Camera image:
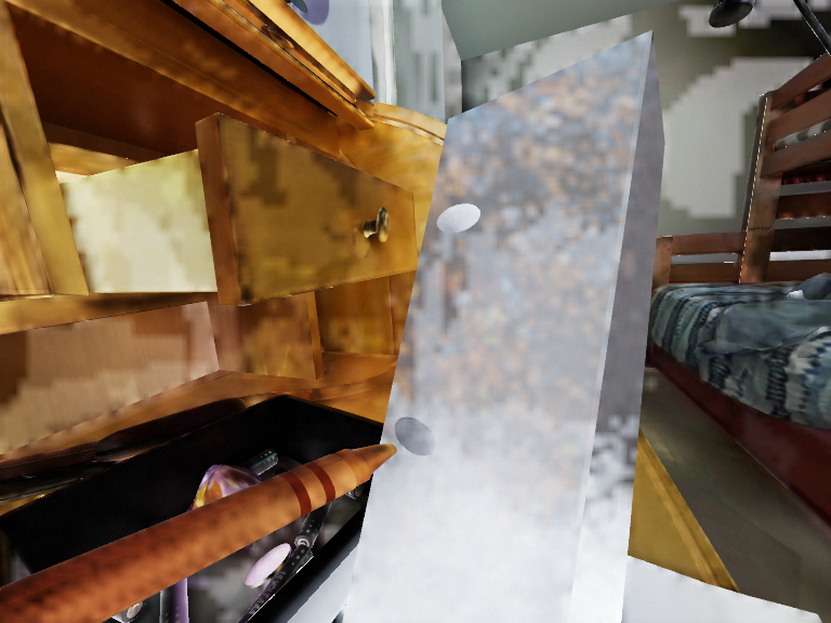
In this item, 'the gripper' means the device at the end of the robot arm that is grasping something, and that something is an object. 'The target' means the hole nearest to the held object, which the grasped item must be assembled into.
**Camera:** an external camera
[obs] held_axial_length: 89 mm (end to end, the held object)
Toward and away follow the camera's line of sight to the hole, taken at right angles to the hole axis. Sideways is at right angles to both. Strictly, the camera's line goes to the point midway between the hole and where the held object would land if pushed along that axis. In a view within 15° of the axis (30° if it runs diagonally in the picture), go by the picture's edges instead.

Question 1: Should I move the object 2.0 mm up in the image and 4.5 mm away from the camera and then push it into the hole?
Not yet. That move goes the wrong way. Tilt the object's rear end 12° up in the image and 7° towards the camera, pivoting on its leading end. Move the object 2.0 mm up in the image and 4.5 mm towards the camera. Then guide it straight in.
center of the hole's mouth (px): (413, 435)
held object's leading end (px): (392, 447)
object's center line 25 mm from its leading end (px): (293, 492)
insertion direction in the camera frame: [0.66, 0.21, 0.72]
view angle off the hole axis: 42°
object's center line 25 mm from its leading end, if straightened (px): (297, 462)
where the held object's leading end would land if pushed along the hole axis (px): (401, 445)
